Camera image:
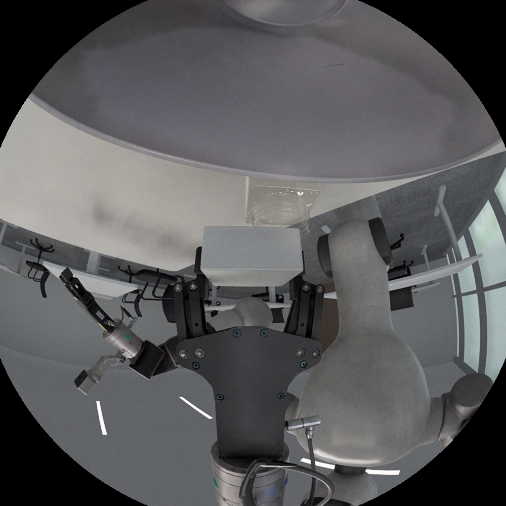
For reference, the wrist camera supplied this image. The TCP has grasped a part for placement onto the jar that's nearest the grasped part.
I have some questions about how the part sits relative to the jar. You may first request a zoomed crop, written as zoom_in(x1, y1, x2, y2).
zoom_in(160, 130, 400, 370)
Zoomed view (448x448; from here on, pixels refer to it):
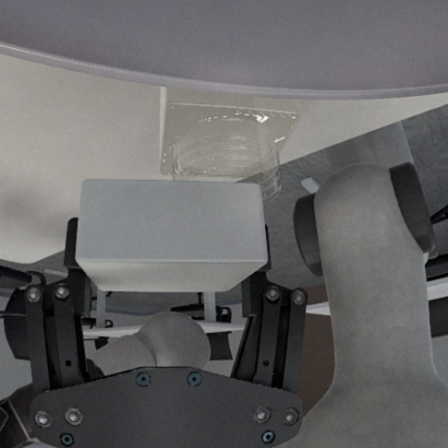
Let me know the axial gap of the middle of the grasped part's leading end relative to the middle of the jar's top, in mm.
13 mm
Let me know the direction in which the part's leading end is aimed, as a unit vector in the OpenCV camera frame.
[-0.01, -0.95, 0.32]
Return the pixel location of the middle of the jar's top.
(228, 194)
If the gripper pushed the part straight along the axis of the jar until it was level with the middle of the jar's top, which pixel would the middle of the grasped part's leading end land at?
(167, 184)
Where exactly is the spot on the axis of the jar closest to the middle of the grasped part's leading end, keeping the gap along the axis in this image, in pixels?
(230, 221)
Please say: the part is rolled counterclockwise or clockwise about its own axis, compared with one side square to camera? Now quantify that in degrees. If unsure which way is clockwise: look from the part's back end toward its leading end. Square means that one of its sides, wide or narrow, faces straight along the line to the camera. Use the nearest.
clockwise, 3°
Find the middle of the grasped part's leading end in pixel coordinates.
(167, 213)
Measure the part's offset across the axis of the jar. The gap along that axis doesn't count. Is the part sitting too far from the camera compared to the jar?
No
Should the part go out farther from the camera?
Yes
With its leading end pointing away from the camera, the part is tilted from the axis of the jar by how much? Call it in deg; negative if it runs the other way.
-2
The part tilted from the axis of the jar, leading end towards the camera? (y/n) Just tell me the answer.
yes
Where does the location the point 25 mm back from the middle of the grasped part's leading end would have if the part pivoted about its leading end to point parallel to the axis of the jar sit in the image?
(168, 277)
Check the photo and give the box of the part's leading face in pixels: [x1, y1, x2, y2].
[80, 178, 262, 236]
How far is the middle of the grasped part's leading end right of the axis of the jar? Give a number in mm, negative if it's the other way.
-25
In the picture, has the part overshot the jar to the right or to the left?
It has overshot to the left.
